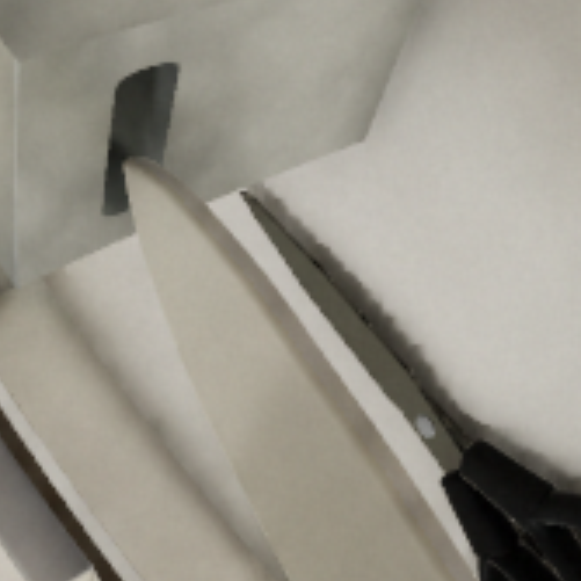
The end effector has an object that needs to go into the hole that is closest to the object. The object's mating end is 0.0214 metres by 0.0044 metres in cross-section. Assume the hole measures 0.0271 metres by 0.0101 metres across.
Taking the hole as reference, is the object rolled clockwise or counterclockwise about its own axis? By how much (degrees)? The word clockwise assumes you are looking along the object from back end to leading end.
clockwise, 15 degrees
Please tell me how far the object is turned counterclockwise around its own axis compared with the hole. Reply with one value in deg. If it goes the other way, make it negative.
-15
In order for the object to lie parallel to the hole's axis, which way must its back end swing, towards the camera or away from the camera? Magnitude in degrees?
away, 2 degrees
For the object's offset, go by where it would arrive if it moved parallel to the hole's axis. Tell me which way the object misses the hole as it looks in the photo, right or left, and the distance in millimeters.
Left, 1.8 millimeters
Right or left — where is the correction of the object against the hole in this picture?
Right
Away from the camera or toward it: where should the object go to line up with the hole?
Toward it
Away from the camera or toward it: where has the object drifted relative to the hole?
Away from it
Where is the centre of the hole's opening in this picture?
[138, 143]
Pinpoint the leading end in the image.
[134, 158]
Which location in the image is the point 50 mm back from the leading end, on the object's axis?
[300, 457]
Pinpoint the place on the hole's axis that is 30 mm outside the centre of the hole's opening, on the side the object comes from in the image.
[262, 288]
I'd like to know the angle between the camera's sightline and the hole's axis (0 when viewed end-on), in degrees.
53 degrees
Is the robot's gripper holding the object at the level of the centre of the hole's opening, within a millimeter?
yes
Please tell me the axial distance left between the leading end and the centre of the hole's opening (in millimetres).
0.4 mm
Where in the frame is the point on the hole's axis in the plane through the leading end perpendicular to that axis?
[139, 145]
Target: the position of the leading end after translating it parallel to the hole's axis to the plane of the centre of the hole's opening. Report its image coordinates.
[132, 156]
